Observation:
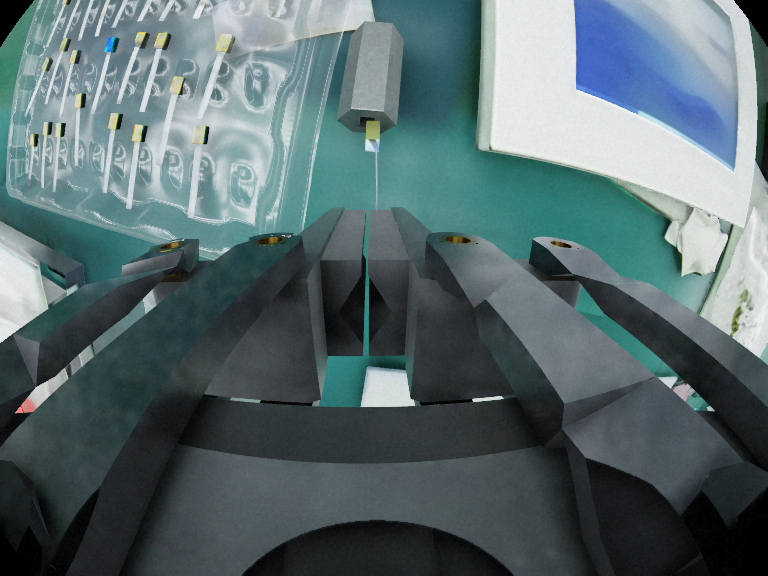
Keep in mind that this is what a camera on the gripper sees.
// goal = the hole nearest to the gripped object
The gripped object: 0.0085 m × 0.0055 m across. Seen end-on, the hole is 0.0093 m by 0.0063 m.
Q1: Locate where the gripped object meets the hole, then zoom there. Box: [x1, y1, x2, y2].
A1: [330, 100, 430, 200]
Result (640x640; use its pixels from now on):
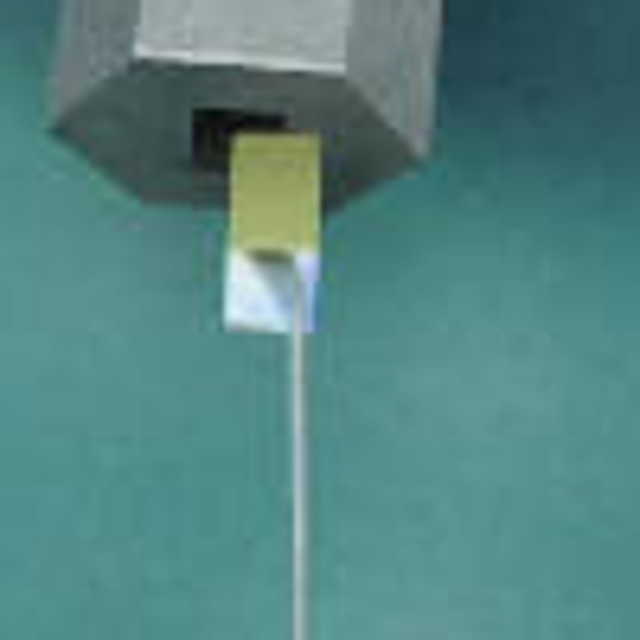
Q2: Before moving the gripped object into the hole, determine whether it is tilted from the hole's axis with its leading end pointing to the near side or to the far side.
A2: Far side
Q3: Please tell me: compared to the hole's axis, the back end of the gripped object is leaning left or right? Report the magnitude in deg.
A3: Right, 3°
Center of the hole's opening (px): (235, 143)
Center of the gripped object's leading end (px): (274, 173)
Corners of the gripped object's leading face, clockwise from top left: (234, 126), (320, 128), (313, 219), (231, 216)
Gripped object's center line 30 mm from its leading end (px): (265, 525)
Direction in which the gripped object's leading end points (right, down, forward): [0.00, -0.96, 0.30]
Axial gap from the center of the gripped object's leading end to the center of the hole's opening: 1.3 mm
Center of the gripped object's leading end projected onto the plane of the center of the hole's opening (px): (276, 156)
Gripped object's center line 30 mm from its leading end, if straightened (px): (232, 597)
